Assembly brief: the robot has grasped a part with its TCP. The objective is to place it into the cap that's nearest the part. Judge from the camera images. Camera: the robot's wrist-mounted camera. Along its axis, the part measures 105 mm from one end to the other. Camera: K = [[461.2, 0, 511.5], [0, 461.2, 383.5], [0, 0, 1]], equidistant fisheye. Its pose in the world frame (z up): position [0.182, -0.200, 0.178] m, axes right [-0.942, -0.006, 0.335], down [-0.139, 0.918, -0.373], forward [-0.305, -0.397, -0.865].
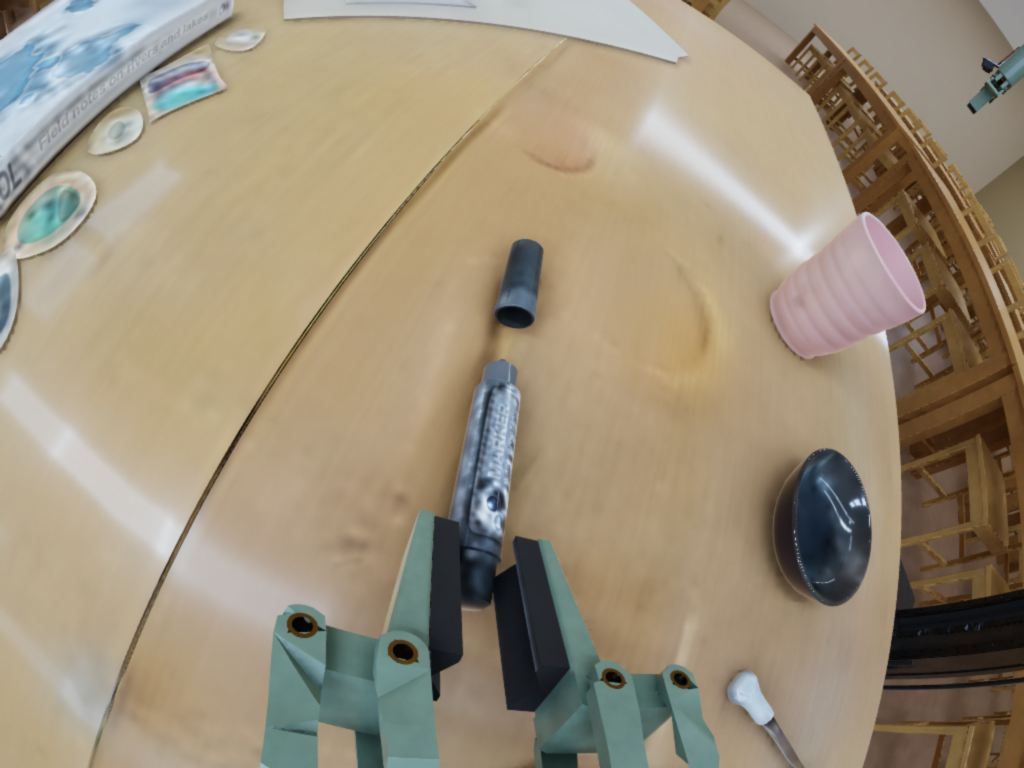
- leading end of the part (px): (503, 360)
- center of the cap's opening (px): (514, 317)
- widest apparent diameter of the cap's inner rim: 35 px
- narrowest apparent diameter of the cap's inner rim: 20 px
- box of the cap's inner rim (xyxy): [497, 306, 531, 327]
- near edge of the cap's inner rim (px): (516, 307)
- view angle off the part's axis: 46.5 degrees
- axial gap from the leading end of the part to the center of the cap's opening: 21.9 mm
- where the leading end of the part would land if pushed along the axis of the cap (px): (510, 319)

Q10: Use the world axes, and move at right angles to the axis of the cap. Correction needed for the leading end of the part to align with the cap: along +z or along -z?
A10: +z

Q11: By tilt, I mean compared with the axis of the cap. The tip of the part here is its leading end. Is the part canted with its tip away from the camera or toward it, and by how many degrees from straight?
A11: Tip away from the camera, 14.6°

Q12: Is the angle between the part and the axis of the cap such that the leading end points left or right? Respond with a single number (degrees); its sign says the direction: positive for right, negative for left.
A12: -1.1

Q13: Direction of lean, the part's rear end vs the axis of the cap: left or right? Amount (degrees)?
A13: 1.1 degrees right

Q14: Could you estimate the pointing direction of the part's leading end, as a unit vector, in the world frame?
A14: [-0.19, -0.95, -0.25]

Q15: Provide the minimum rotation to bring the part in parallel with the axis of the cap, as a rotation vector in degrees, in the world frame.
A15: [-14, 2, 2]

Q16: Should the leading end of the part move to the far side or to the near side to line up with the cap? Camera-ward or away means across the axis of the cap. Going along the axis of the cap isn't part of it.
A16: near side

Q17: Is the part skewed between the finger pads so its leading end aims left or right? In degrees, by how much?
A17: 0.4 degrees right
